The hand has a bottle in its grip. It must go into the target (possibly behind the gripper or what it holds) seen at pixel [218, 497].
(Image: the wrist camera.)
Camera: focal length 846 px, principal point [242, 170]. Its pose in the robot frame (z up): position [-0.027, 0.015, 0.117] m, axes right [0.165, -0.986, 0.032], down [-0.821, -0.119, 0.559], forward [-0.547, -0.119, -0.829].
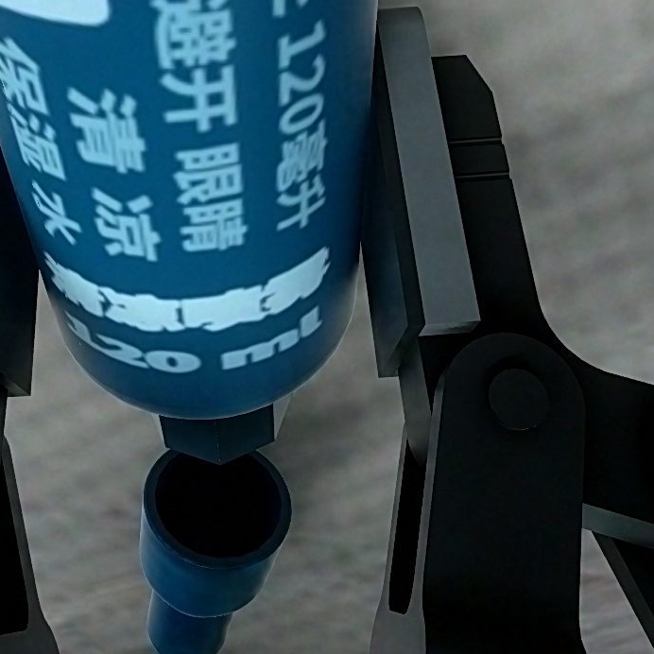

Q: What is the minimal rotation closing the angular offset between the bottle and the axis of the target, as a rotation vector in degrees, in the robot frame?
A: [0, 9, -12]
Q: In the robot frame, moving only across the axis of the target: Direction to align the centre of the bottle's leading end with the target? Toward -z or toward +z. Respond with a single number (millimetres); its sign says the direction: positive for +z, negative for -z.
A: -8.9
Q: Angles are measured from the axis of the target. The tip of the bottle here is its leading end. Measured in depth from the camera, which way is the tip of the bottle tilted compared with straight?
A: Away from the camera
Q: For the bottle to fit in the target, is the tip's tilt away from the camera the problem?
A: Yes
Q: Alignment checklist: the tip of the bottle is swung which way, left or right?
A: right
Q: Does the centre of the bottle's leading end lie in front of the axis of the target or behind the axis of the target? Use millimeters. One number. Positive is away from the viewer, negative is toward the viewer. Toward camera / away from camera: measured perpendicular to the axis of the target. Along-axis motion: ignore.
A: -9.8
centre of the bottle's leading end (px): [219, 396]
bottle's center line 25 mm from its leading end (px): [207, 293]
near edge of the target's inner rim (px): [205, 556]
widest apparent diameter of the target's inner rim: 128 px
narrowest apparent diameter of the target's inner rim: 110 px
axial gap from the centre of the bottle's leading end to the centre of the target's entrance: 37.5 mm
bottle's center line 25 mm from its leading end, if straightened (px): [246, 273]
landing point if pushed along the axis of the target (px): [187, 539]
